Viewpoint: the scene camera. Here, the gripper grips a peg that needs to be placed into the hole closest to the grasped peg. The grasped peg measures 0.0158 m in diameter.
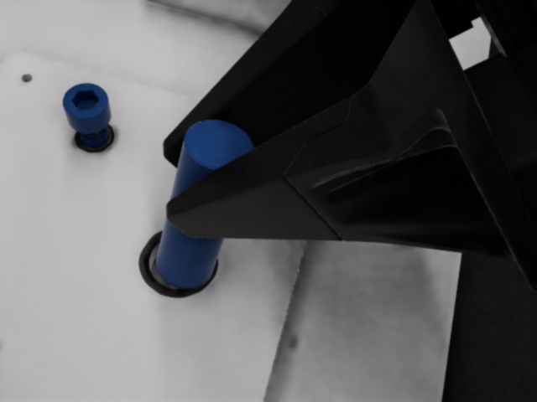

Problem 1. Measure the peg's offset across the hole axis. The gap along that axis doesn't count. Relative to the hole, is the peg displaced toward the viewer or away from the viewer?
Toward the viewer

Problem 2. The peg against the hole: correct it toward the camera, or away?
away

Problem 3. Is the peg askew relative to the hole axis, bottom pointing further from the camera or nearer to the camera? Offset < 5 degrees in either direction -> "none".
Nearer

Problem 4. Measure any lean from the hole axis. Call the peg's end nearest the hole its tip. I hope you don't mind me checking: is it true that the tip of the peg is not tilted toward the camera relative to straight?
No

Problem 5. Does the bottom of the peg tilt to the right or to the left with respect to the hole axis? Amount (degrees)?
11 degrees left

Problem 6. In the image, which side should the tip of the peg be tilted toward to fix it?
Right

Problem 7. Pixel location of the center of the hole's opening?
(179, 261)

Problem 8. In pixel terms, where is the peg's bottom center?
(184, 265)

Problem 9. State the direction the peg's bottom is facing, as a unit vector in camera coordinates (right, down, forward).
[-0.25, 0.62, 0.74]

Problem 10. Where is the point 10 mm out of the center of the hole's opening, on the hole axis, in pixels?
(178, 246)

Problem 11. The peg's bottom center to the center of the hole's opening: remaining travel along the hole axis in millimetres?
2.7 mm

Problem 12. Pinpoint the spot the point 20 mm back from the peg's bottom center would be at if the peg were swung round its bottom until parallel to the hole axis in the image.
(182, 234)

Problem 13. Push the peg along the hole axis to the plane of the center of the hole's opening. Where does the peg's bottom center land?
(184, 269)

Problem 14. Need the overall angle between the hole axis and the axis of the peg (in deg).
15
